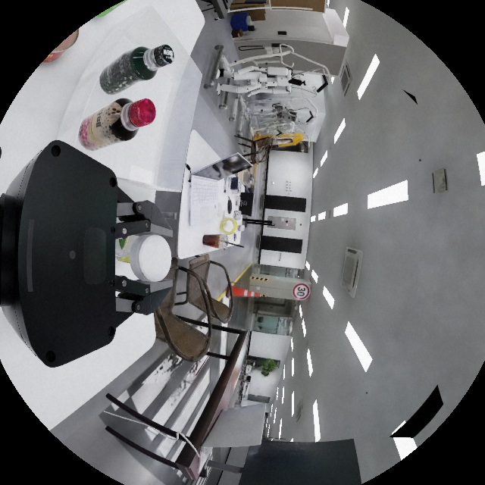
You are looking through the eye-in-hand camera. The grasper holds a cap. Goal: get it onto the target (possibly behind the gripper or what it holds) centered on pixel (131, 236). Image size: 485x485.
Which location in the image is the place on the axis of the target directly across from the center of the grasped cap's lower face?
(146, 238)

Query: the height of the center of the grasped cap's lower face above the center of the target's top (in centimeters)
1.84

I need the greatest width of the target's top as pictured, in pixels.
40

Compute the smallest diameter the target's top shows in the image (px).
27

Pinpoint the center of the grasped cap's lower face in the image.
(147, 258)

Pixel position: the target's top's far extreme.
(144, 239)

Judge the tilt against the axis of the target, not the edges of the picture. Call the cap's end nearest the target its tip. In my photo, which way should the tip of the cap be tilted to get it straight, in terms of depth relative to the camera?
Toward the camera

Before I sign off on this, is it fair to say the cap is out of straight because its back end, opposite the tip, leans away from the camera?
No

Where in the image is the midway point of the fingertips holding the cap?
(160, 258)

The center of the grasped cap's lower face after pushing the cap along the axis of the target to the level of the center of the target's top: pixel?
(132, 255)

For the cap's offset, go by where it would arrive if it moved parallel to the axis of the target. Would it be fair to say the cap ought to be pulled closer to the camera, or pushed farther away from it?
pulled

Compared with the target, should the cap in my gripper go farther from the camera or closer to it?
It should go closer to the camera.

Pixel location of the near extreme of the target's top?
(117, 233)

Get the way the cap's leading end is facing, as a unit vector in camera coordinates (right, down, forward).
[-0.95, 0.04, 0.32]

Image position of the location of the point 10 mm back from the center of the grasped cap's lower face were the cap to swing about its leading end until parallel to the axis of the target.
(156, 259)

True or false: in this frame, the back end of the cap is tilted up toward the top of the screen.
True

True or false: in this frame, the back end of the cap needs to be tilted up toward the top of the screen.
False

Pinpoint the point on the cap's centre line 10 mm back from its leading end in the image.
(155, 258)
